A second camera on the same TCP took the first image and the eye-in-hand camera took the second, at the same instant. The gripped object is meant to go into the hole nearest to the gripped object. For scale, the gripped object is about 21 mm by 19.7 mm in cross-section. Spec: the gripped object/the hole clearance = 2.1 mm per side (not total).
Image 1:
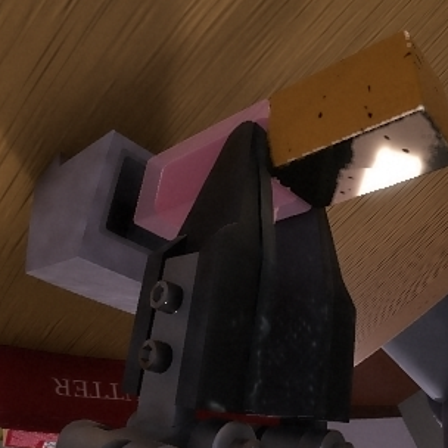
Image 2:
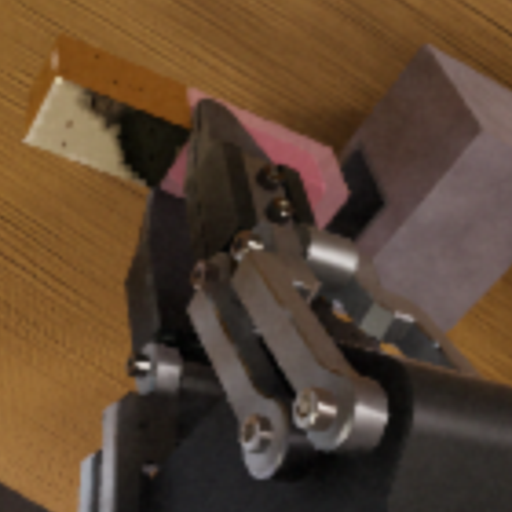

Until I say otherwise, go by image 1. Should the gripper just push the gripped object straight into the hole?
Yes. It's lined up and straight, so guide it straight in.
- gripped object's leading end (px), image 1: [165, 204]
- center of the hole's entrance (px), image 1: [146, 206]
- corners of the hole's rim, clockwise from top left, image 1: [125, 154], [182, 187], [169, 258], [104, 228]
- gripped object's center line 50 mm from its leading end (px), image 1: [308, 147]
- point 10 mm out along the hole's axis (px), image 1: [166, 198]
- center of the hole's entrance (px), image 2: [346, 205]
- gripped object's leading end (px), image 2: [321, 197]
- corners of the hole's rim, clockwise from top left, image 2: [358, 146], [384, 203], [333, 266], [312, 206]
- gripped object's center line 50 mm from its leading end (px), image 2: [156, 131]
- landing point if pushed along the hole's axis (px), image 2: [348, 207]
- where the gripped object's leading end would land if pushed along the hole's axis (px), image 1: [146, 211]
